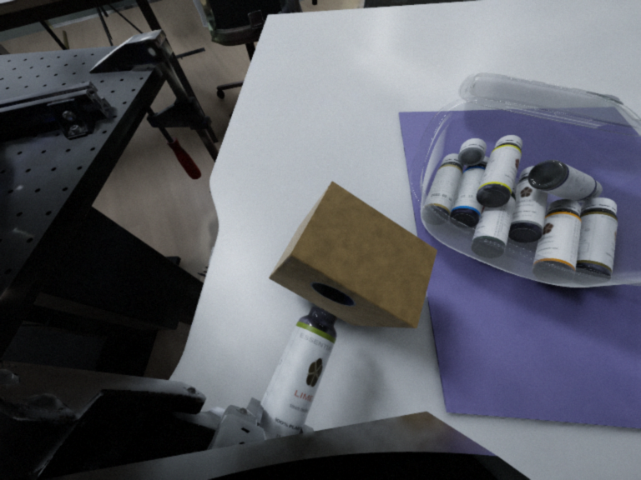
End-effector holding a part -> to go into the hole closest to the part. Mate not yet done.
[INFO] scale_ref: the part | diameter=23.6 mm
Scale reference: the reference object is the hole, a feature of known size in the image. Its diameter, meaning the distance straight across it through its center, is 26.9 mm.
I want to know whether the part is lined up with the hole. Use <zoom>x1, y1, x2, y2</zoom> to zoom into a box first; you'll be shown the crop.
<zoom>190, 220, 450, 480</zoom>
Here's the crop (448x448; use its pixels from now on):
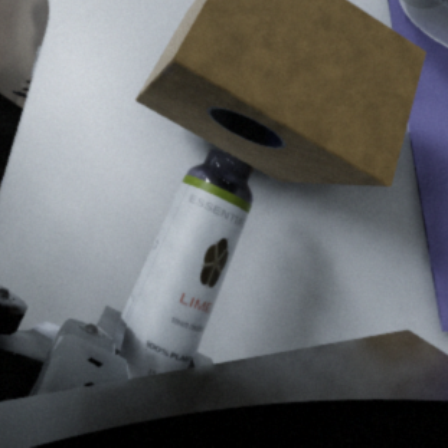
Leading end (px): [231, 159]
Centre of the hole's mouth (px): [245, 128]
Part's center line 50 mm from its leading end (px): [162, 324]
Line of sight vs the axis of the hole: 75°
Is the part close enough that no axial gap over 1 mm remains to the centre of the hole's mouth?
No
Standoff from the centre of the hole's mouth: 11 mm
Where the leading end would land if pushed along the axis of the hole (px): [244, 129]
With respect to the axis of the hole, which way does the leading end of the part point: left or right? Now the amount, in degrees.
Left, 1°
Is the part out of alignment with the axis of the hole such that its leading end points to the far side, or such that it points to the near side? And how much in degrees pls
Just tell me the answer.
Near side, 1°
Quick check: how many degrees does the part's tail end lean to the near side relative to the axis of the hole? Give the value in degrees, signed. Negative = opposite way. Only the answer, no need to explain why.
-1
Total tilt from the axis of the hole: 2°
